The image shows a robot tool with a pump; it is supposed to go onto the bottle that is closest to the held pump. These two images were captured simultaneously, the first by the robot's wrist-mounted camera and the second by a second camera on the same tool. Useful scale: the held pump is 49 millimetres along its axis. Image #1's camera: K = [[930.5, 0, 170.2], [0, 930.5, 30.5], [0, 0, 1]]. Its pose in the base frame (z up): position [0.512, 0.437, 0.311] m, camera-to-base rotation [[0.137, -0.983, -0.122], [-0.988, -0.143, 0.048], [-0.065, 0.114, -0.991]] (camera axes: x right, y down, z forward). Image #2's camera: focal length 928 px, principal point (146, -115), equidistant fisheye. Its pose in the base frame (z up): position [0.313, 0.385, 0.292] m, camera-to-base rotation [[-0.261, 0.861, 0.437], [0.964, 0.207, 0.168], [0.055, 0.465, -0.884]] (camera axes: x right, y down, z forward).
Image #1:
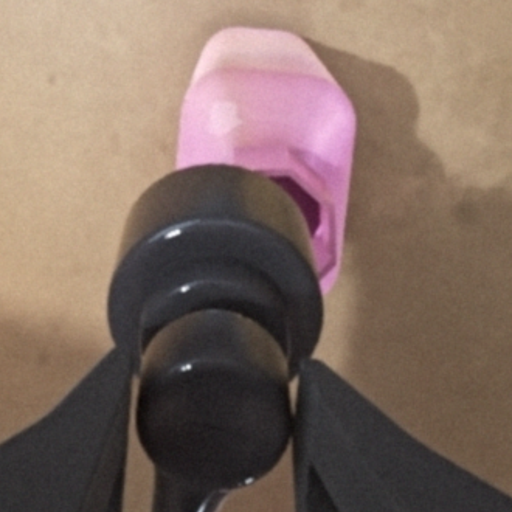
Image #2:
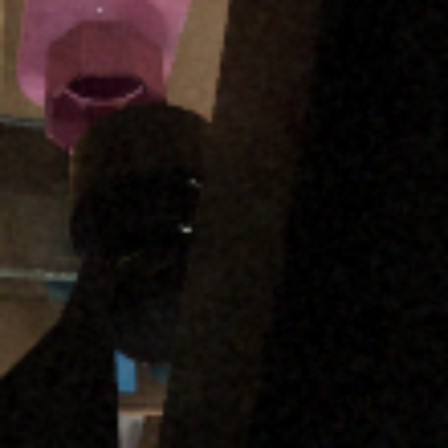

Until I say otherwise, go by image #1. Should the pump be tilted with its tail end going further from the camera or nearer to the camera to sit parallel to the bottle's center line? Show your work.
Leading end at (215, 253)
30 mm back along its center line: (214, 346)
If it were straight, that would be at (211, 322)
The difference has a component of 24.4 px further from the camera
At about 6.33 px/mm, that's 24.4 / 6.33 = 3.9 mm
Its tail end leans asin(3.9 / 30) = 7° that way, so its leading end points nearer to the camera
Answer: Nearer

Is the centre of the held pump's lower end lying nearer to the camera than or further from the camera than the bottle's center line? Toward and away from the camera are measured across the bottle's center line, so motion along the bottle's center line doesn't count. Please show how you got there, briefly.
Image #1: leading end at (215, 253), bottle at (265, 238)
Image #2: leading end at (149, 168), bottle at (105, 118)
Let g be the gap along the axis, d the offset away from image #1's camera, and s the offset to the right in image #1
s ≈ -9.7 mm
In image #1 it looks 1.9 mm out along the axis: 0.33 g + 0.94 d + 0.07 s = 1.9
In image #2 it looks 11.4 mm out along the axis: 0.67 g - 0.74 d - 0.06 s = 11.4
Solving: g = 13.8 mm, d = -2.1 mm
Answer: Nearer

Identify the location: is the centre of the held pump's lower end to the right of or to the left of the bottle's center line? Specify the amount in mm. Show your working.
Leading end at (215, 253), bottle at (265, 238)
Gap along the axis ≈ 13.8 mm
Pushed straight on, it lands at (216, 228)
Its miss has a component of 49.2 px to the left
Scale that way ≈ 5.08 px/mm
Offset = 49.2 / 5.08 = 9.7 mm
Answer: Left, 9.7 mm
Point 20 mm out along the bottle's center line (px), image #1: (270, 276)
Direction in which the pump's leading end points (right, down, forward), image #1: [0.05, -0.24, 0.97]
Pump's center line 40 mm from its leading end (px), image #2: (162, 297)
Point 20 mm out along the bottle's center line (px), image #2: (106, 180)
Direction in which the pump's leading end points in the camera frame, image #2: [-0.06, -0.35, 0.94]
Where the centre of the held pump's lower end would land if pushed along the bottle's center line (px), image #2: (146, 126)
